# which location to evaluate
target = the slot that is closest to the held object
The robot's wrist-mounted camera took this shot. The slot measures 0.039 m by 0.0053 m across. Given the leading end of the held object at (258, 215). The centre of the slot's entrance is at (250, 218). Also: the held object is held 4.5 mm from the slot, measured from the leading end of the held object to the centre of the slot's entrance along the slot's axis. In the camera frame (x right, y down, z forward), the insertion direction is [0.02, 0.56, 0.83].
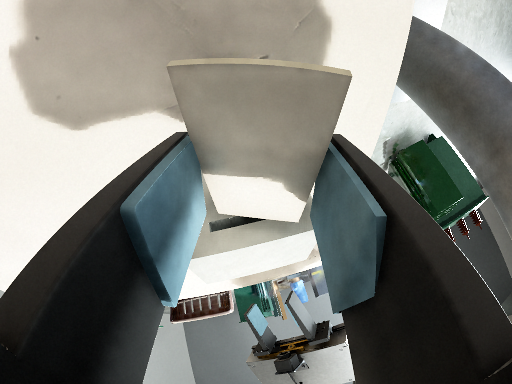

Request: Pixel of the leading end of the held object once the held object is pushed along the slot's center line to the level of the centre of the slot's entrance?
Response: (258, 220)
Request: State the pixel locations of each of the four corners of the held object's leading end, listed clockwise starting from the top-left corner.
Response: (219, 208), (298, 217), (298, 222), (218, 213)
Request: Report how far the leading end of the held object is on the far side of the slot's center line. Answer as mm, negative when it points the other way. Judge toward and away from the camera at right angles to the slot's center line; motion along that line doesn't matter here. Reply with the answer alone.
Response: -1.4
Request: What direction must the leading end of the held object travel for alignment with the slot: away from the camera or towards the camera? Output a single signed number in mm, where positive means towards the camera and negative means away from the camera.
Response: -1.4
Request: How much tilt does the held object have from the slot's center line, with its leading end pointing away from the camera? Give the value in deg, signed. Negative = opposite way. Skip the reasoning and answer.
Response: 5
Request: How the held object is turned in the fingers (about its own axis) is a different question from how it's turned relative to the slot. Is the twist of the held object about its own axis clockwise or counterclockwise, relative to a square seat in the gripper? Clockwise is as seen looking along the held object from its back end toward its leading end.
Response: clockwise
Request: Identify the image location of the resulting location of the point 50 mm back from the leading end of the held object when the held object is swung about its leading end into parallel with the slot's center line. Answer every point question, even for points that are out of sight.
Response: (255, 126)
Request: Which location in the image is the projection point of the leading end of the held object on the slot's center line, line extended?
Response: (249, 213)
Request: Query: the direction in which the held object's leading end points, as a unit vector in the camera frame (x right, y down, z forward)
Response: [0.01, 0.48, 0.88]
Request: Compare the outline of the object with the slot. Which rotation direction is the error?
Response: Clockwise
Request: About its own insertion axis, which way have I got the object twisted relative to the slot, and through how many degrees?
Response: Clockwise, through 22 degrees.
